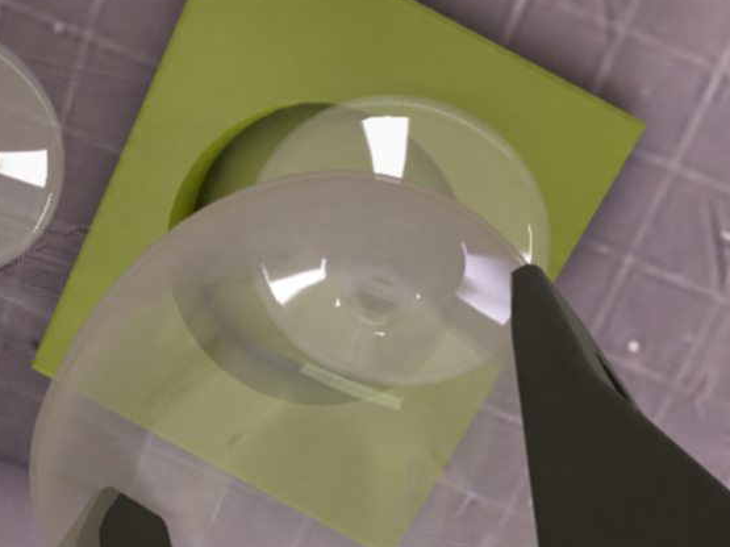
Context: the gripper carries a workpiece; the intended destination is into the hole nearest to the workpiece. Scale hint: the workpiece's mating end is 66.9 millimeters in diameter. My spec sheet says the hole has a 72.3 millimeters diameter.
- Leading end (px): x=394, y=248
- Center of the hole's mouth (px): x=314, y=259
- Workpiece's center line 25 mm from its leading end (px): x=379, y=292
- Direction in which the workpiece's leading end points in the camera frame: [0.17, -0.45, 0.88]
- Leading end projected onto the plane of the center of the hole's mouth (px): x=400, y=238
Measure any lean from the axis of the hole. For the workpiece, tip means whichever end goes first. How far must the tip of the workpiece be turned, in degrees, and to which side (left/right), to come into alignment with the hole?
1.8 degrees, left
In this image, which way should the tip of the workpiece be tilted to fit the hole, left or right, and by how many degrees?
Left, 1.8 degrees
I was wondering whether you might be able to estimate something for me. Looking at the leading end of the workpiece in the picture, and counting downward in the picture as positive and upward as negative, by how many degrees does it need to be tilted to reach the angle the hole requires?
+11.4°
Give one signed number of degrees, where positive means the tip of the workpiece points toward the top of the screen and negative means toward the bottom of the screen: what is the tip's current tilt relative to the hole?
11.4
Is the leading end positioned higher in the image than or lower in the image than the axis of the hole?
Higher
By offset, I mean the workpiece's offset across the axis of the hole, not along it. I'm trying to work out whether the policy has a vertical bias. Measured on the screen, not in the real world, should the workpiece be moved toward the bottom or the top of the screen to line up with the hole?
Bottom
